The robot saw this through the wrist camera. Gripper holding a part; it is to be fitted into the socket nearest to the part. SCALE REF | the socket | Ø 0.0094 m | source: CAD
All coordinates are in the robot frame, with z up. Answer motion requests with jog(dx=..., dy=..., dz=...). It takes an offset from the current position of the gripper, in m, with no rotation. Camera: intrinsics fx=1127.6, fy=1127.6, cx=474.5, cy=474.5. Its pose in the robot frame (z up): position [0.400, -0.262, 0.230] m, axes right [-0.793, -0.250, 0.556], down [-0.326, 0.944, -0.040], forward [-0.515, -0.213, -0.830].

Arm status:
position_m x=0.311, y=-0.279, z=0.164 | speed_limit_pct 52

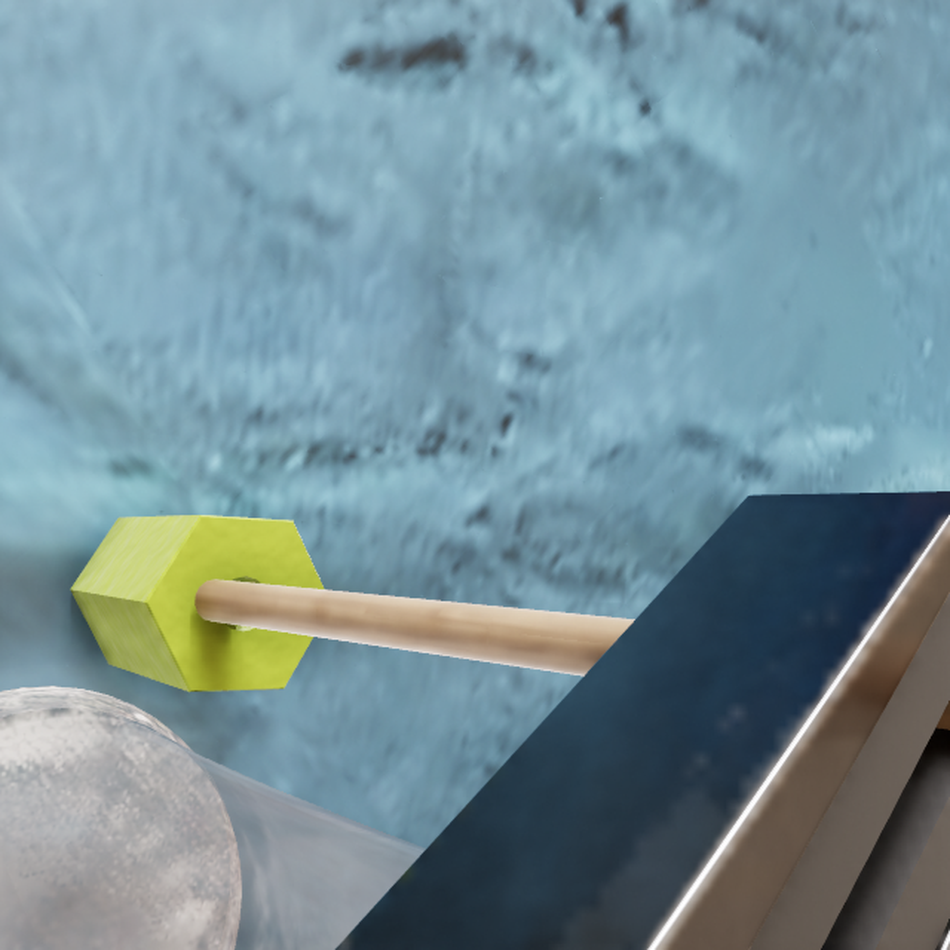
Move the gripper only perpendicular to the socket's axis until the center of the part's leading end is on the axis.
jog(dx=-0.006, dy=-0.001, dz=0.000)
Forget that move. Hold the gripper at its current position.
jog(dx=0.000, dy=0.000, dz=0.000)
